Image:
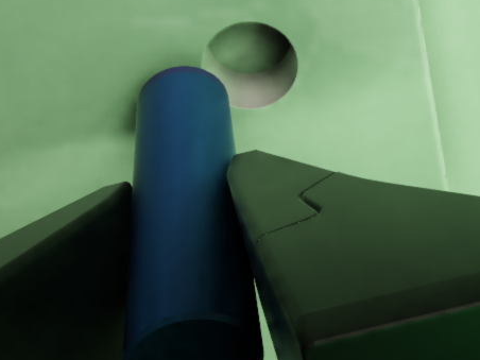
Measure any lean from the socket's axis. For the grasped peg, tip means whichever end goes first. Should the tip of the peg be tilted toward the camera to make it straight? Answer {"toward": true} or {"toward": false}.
{"toward": false}
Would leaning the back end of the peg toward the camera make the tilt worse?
No
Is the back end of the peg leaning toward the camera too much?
No
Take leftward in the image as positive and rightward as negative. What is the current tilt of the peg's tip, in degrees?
7°
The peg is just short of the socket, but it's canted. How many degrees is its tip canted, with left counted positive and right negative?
+7°
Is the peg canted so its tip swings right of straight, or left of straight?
Left
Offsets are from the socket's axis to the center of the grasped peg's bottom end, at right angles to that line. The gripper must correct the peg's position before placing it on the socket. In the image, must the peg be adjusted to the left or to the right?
To the right
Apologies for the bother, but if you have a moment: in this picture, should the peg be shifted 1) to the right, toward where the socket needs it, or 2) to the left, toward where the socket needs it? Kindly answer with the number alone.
1
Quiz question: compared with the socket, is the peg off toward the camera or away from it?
Away from it
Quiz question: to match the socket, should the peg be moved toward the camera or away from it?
Toward it
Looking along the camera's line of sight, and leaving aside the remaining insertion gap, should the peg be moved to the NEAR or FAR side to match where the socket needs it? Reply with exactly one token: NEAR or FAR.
NEAR
